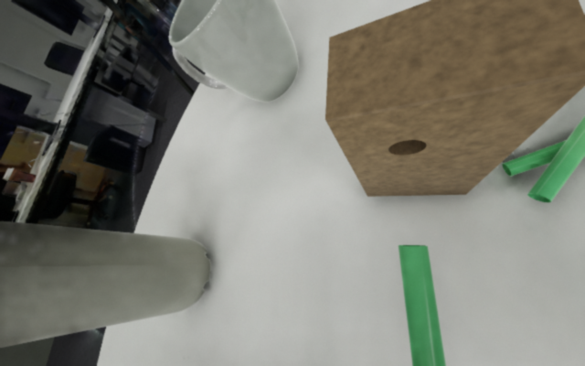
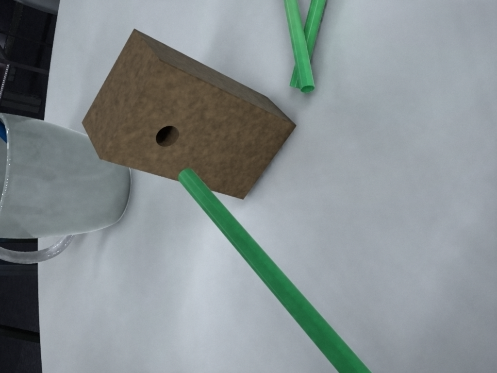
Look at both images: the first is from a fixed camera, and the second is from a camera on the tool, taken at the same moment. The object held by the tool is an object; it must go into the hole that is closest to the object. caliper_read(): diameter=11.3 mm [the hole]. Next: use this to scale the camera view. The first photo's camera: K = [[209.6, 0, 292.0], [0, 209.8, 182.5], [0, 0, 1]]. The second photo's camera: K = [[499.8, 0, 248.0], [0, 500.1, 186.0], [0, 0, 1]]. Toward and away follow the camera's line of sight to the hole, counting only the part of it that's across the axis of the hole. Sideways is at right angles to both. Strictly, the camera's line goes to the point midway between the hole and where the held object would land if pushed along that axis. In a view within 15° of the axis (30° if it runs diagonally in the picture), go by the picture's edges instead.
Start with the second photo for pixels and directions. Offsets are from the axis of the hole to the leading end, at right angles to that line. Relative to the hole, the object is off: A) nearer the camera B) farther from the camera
A

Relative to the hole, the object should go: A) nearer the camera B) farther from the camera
B

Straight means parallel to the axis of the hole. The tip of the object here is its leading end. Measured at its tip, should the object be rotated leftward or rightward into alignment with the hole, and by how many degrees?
Rightward, 5°

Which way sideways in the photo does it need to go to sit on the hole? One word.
right

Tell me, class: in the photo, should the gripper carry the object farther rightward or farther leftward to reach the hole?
It should carry it farther rightward.

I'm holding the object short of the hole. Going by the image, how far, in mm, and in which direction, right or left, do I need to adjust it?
3 mm, right
